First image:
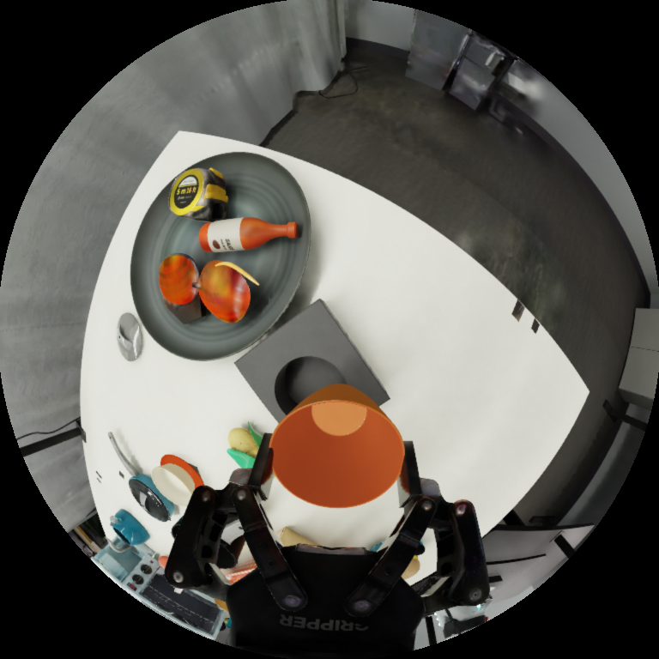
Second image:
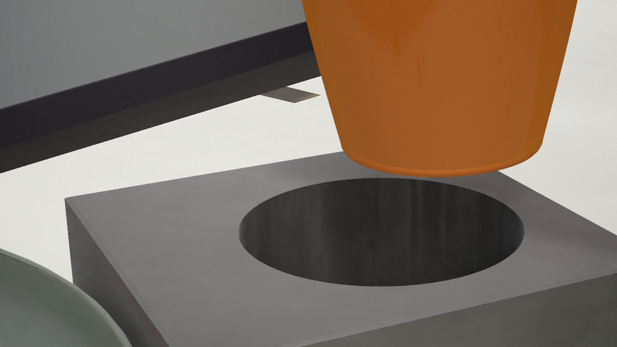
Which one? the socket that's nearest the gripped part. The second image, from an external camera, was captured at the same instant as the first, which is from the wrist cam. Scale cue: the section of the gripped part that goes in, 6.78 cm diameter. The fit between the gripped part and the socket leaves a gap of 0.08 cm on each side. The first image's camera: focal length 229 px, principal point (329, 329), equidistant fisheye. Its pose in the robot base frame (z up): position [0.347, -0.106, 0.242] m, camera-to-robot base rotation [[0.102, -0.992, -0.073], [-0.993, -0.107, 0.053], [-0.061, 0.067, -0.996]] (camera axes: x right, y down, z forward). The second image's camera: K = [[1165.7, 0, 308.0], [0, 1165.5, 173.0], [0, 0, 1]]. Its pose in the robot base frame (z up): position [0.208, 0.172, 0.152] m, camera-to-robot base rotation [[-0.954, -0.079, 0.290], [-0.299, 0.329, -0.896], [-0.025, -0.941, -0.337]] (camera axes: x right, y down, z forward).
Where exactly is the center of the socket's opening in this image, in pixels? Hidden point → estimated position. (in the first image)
(310, 393)
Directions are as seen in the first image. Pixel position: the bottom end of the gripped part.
(339, 411)
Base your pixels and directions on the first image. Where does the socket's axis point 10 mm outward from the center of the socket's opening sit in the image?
(308, 396)
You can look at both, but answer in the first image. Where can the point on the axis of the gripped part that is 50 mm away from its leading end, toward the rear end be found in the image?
(337, 438)
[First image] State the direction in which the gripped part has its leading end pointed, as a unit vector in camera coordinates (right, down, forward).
[0.06, -0.04, 1.00]
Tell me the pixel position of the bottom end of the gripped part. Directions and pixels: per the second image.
(441, 146)
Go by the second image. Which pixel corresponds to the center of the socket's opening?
(380, 226)
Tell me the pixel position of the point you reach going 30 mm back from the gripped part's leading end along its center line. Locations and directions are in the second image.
(439, 33)
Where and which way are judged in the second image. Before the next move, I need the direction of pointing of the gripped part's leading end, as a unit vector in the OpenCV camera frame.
[0.05, 0.94, 0.33]
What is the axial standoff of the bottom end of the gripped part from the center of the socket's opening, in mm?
12.1 mm
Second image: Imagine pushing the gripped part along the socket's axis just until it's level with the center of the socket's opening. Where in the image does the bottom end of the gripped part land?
(440, 190)
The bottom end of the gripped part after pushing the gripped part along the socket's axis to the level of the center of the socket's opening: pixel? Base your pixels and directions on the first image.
(339, 405)
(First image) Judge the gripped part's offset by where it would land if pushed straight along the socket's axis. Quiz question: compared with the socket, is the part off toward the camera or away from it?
Away from it
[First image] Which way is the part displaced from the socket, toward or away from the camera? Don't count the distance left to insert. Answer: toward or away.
away
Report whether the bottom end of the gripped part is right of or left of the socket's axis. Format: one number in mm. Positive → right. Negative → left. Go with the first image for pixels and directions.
28.7
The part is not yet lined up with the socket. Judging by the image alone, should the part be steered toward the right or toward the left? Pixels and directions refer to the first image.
Toward the left
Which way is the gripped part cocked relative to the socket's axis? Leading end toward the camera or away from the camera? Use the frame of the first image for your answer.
away
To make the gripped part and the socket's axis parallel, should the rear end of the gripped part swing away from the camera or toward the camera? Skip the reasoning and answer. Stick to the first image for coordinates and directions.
away
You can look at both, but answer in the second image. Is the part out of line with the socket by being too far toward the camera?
No
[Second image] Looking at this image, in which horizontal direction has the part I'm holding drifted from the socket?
To the right.
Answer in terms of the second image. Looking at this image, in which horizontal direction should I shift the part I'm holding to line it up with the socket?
To the left.
